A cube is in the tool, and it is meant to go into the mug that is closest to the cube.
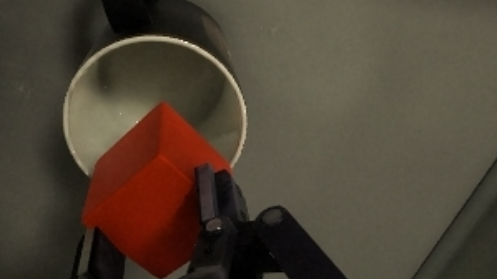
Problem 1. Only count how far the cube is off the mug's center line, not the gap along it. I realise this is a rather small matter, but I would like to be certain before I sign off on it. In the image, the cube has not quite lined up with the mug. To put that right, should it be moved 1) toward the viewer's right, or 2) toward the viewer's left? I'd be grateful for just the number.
2
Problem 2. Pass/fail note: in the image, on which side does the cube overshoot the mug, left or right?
Right
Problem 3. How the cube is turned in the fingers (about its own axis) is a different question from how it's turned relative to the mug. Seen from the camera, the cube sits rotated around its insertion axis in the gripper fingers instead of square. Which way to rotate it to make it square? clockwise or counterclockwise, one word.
clockwise
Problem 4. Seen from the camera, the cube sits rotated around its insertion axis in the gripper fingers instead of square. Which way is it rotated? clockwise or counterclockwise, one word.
counterclockwise
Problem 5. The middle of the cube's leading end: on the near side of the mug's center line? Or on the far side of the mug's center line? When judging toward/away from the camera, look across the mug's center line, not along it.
Far side
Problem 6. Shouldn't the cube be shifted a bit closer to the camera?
Yes
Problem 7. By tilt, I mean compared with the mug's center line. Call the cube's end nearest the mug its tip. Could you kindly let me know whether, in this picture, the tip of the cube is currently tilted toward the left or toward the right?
The tip is tilted toward the left.
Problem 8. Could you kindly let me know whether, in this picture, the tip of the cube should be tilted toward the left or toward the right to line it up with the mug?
The tip should be tilted toward the right.
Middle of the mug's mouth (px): (153, 130)
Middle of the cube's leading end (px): (163, 162)
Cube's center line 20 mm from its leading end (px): (162, 185)
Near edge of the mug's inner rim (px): (162, 41)
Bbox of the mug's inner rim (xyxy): [67, 41, 241, 201]
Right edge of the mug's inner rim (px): (240, 140)
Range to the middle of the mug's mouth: 22.5 cm
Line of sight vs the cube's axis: 32 degrees
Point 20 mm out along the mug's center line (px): (150, 150)
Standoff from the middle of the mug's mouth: 2 mm
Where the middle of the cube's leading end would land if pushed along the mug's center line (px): (163, 161)
